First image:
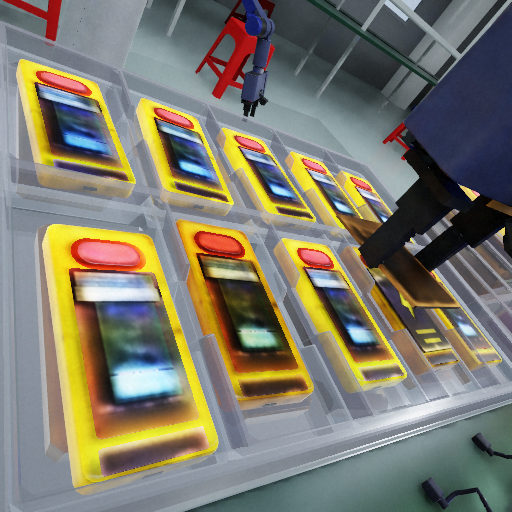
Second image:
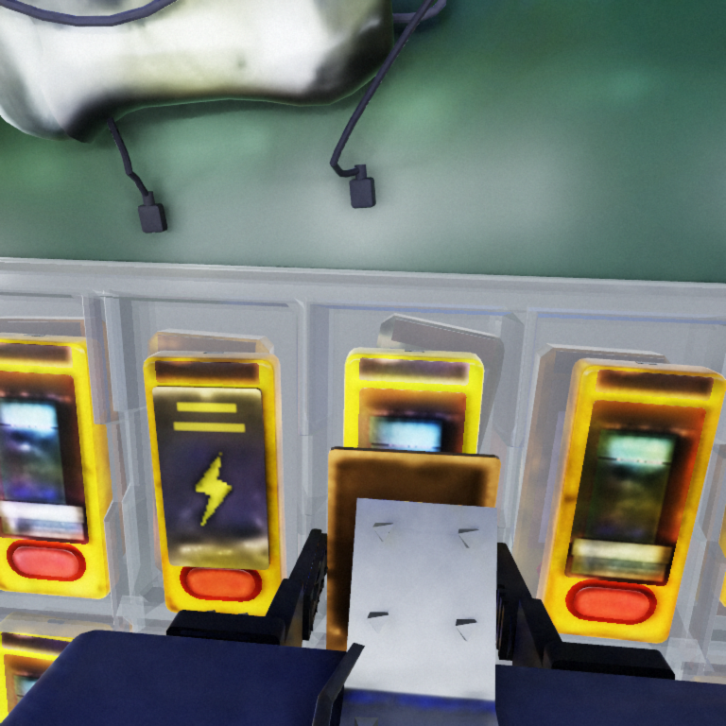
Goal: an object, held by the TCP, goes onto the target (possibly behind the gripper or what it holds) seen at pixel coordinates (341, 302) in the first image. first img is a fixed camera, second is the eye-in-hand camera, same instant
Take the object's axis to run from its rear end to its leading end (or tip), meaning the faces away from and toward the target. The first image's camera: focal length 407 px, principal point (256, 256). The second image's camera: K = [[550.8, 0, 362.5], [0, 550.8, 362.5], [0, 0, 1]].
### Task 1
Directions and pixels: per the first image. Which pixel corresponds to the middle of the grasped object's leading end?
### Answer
(395, 260)
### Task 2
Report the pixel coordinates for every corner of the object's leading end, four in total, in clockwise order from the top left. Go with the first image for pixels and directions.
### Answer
(335, 215), (381, 225), (459, 309), (413, 308)
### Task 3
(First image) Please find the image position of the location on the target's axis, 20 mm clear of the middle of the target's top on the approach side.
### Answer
(359, 286)
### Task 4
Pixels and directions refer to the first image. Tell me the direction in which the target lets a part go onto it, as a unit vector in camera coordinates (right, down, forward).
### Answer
[-0.52, 0.66, 0.55]
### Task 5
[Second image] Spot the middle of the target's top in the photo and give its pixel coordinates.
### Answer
(406, 498)
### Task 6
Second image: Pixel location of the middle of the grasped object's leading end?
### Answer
(406, 561)
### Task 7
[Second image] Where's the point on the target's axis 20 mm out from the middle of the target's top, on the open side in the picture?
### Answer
(407, 521)
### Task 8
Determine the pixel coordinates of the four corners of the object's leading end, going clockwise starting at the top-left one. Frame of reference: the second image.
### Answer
(329, 445), (500, 454), (473, 661), (326, 651)
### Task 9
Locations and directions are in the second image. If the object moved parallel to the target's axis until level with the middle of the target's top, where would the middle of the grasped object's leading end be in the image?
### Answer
(406, 489)
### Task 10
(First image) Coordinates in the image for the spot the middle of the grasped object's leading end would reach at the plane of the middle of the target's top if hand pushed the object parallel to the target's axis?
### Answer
(344, 306)
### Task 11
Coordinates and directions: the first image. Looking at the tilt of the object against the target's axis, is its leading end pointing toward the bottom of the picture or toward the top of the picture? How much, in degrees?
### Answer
down, 6°
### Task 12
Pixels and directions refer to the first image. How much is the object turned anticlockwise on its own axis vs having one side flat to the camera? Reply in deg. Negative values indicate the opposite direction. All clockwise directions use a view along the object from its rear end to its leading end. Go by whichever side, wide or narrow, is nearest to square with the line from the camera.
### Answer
-28
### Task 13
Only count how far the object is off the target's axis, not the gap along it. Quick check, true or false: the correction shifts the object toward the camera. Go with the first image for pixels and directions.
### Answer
False
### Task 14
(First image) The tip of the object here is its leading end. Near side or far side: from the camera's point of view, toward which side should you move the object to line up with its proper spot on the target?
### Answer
Far side
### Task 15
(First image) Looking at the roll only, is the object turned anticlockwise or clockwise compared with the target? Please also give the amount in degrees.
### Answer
clockwise, 1°
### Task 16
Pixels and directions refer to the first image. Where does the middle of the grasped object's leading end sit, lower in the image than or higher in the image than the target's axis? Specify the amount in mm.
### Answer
lower, 4.0 mm
